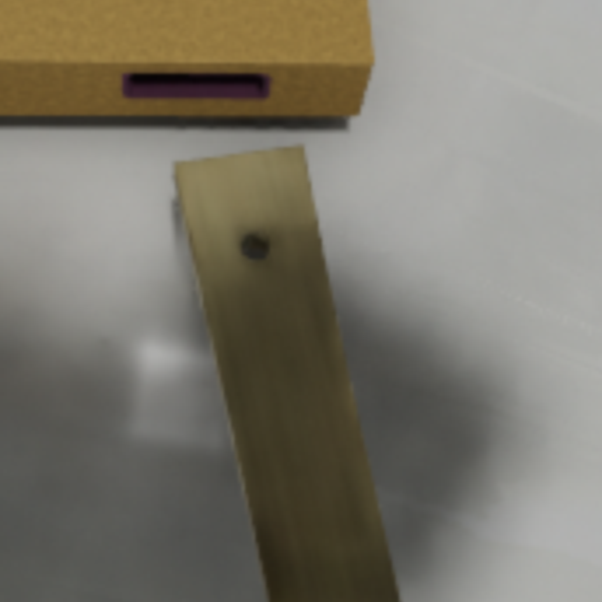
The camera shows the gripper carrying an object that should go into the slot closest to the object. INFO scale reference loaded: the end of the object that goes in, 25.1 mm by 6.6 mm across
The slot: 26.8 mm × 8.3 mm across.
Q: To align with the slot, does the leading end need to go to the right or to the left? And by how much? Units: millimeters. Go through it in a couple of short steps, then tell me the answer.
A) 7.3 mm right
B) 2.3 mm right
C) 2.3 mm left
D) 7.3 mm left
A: Leading end at (238, 158), slot at (196, 86)
Gap along the axis ≈ 18.7 mm
Pushed straight in, it lands at (233, 73)
Its miss has a component of 37.3 px to the right
Scale that way ≈ 5.13 px/mm
Offset = 37.3 / 5.13 = 7.3 mm
Answer: D
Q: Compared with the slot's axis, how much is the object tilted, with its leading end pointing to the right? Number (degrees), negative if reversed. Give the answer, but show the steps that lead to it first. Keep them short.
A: Leading end at (238, 158)
50 mm back along its center line: (292, 402)
If it were straight, that would be at (251, 413)
The difference has a component of 41.2 px to the right
At about 5.83 px/mm, that's 41.2 / 5.83 = 7.1 mm
Its tail end leans asin(7.1 / 50) = 8° that way, so its leading end points to the left
Answer: -8
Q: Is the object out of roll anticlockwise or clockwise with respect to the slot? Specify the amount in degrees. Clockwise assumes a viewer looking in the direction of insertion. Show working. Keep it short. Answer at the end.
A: Across its leading end, its midline runs from (172, 166) to (302, 151)
Matched to the slot, that would run from (172, 166) to (302, 150)
So it's rolled about 1° clockwise
Answer: Clockwise, 1°
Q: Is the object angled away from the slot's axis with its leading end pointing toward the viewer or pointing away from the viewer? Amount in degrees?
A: Away, 4°
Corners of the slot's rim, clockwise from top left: (127, 73), (266, 74), (262, 98), (128, 97)
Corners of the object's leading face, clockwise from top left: (172, 156), (304, 141), (300, 161), (171, 175)
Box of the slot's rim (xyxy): [127, 73, 266, 98]
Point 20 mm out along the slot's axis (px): (200, 176)
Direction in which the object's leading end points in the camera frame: [-0.21, -0.90, 0.39]
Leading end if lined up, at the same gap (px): (200, 170)
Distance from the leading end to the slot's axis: 8.2 mm
